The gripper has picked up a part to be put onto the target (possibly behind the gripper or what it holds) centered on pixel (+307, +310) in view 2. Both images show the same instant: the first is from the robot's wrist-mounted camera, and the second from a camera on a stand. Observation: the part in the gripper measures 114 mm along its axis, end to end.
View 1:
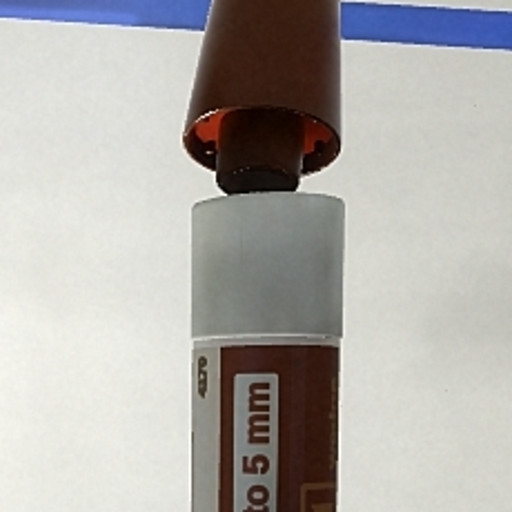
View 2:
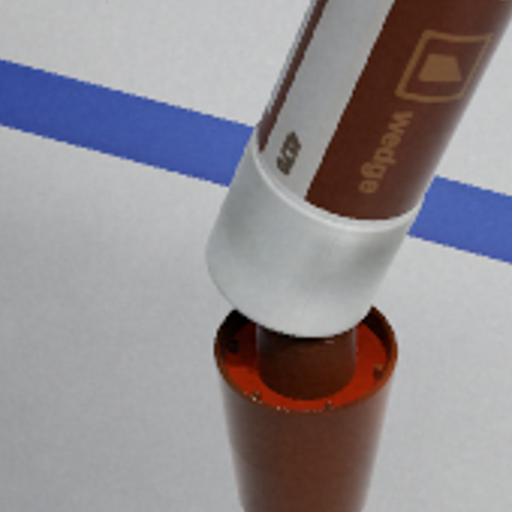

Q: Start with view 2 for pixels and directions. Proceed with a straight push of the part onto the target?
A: No. Swing the part's tail end 17° to the left, pivoting on its leading end. Shift the part 1.9 mm to the right and 2.2 mm toward the viewer. Then push it straight on.
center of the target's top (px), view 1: (256, 187)
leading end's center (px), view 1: (267, 203)
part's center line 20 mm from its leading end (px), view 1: (265, 375)
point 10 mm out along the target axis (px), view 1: (248, 265)
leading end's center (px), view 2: (289, 273)
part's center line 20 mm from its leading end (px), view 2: (354, 133)
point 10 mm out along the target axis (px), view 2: (308, 240)
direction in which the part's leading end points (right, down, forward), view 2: [-0.41, 0.66, 0.63]
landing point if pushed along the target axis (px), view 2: (289, 295)
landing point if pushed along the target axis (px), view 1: (270, 178)

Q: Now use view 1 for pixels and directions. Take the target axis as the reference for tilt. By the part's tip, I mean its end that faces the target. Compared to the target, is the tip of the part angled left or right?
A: Left.

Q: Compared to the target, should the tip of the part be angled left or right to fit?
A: Right.
